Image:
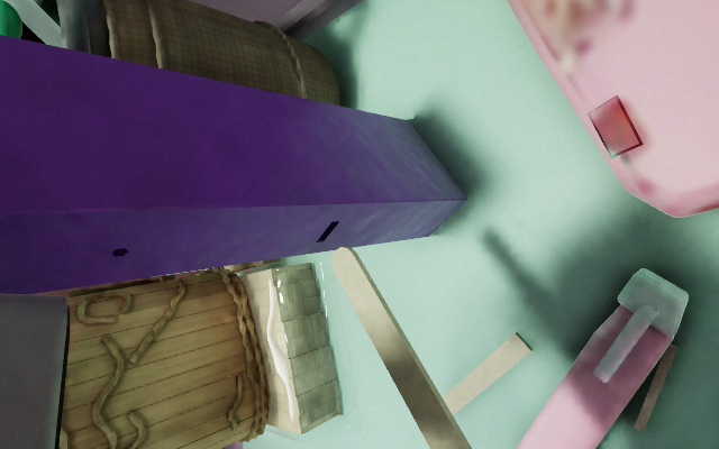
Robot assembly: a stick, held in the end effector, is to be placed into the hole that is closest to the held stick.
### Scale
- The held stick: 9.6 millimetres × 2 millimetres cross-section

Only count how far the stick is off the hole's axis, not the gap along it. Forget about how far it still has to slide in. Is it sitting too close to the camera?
Yes
